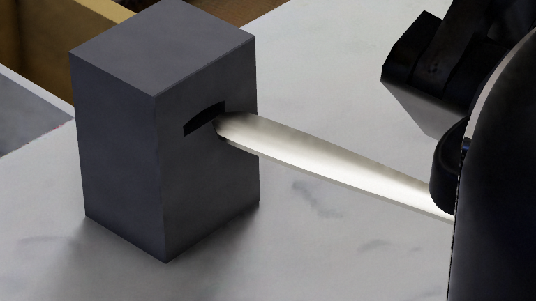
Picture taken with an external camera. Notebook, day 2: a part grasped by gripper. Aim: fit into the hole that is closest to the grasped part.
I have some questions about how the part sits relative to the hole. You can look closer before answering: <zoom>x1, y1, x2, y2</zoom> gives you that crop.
<zoom>160, 20, 380, 240</zoom>
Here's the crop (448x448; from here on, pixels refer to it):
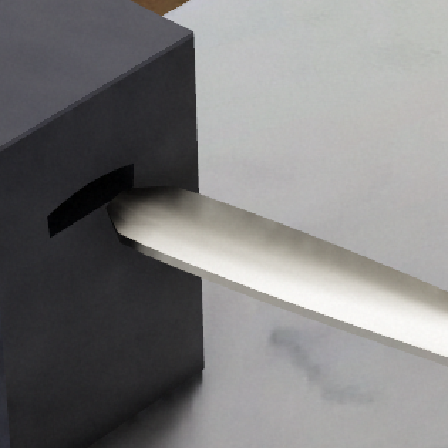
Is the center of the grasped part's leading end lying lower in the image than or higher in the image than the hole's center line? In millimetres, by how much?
1 mm higher
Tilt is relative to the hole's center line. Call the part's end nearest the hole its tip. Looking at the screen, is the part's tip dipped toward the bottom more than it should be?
Yes
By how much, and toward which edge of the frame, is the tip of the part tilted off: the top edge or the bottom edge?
6.1° toward the bottom edge
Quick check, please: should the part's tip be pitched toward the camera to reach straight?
No
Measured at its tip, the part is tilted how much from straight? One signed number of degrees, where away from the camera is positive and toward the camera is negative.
-7.1°
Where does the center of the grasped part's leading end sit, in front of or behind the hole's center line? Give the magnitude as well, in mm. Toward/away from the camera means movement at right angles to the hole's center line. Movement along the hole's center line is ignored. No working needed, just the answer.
2 mm behind
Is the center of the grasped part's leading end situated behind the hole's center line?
yes
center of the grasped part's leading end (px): [116, 200]
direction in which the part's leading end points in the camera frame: [-0.83, -0.32, 0.45]
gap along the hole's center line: 4 mm
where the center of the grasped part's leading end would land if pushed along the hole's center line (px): [101, 192]
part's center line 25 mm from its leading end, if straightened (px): [227, 259]
